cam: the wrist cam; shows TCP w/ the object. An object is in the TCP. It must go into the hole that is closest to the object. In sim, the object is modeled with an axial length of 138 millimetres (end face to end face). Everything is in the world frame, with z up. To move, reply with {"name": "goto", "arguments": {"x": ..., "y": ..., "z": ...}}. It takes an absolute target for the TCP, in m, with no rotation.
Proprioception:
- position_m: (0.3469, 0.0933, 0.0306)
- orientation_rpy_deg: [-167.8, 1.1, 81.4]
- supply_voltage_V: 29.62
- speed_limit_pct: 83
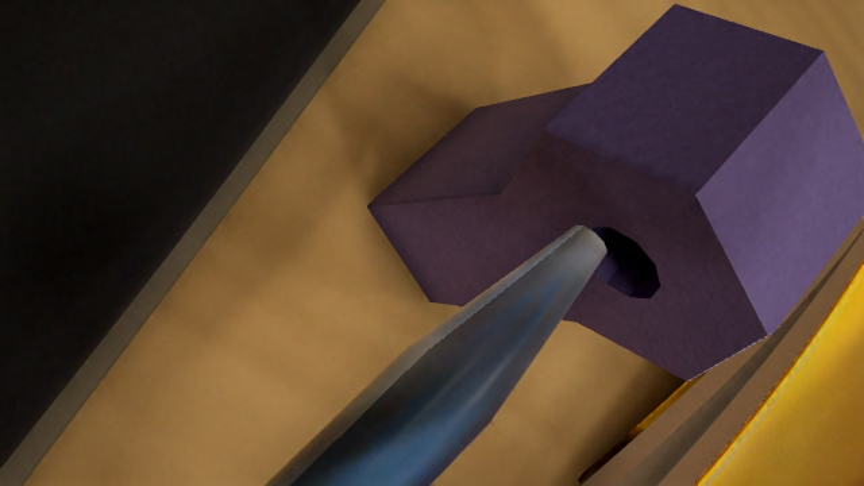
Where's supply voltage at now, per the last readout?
29.62 V

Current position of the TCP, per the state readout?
(0.3469, 0.0933, 0.0306)
